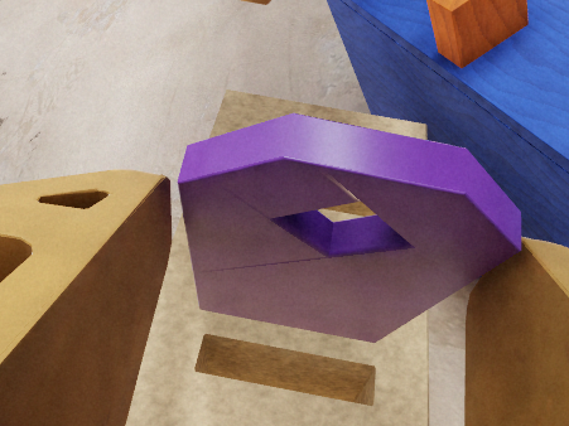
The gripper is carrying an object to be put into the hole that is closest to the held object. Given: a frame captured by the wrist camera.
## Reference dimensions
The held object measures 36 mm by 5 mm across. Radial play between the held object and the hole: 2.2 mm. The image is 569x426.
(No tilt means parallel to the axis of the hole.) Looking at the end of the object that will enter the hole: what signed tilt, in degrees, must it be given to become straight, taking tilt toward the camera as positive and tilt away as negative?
14°
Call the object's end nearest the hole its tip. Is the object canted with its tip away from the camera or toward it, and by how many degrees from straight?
Tip away from the camera, 14°
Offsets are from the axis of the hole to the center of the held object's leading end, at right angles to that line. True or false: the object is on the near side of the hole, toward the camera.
False
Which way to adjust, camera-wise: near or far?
Near.
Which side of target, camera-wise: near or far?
Far.
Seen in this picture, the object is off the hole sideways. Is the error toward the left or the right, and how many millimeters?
Toward the left, 2.0 mm
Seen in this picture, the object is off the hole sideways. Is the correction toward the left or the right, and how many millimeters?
Toward the right, 2.0 mm
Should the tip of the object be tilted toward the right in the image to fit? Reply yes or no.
yes
